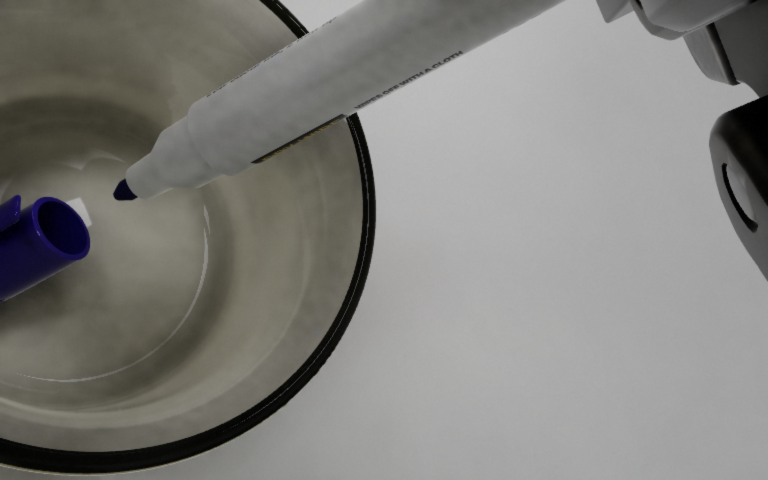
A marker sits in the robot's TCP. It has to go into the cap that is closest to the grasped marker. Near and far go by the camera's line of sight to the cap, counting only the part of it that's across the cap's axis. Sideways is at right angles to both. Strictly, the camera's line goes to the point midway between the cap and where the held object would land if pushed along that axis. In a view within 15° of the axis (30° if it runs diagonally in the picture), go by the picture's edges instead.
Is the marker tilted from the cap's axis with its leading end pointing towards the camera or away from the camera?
Away

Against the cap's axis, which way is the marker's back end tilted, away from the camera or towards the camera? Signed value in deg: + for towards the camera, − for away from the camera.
12

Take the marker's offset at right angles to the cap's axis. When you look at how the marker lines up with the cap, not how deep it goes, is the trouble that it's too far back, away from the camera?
No

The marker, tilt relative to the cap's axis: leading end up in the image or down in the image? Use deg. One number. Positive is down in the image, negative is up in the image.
-1

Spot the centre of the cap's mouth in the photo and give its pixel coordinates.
(63, 227)

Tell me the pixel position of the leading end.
(115, 196)

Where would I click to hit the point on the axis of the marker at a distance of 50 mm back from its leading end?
(311, 85)

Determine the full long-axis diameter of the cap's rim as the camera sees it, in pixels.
63 px

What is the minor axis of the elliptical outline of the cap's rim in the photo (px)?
37 px

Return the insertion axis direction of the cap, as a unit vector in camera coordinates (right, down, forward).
[-0.87, 0.44, 0.22]

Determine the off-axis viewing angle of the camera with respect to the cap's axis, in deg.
54°

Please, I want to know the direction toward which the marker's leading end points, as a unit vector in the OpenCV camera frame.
[-0.84, 0.35, 0.42]

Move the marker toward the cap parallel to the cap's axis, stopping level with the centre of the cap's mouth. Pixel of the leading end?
(42, 239)

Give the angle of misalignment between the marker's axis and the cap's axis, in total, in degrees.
12°
